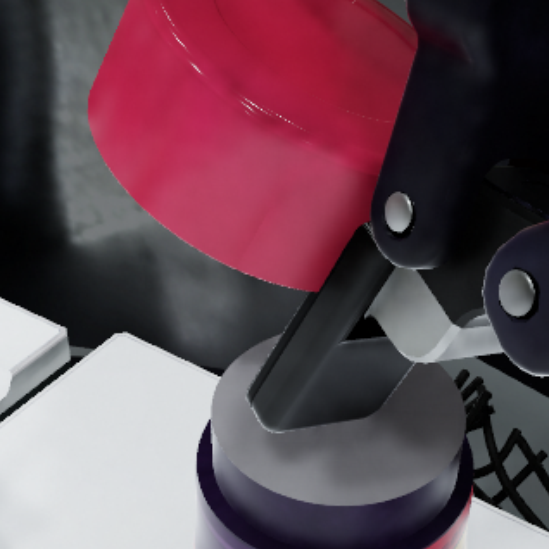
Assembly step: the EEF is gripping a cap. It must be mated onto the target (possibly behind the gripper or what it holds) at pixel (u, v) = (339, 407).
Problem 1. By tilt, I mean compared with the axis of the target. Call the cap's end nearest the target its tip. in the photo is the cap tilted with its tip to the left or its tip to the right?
left

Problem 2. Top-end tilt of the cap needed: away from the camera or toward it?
The top end needs tilting 3° away from the camera.

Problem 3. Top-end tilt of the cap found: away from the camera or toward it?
The top end is tilted 3° toward the camera.

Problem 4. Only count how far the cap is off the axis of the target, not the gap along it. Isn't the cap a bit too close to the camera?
No

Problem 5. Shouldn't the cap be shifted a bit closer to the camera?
Yes

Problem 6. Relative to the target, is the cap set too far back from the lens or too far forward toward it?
Too far back from the lens, 4 mm.

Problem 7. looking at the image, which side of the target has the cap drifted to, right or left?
left

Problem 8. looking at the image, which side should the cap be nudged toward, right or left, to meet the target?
right
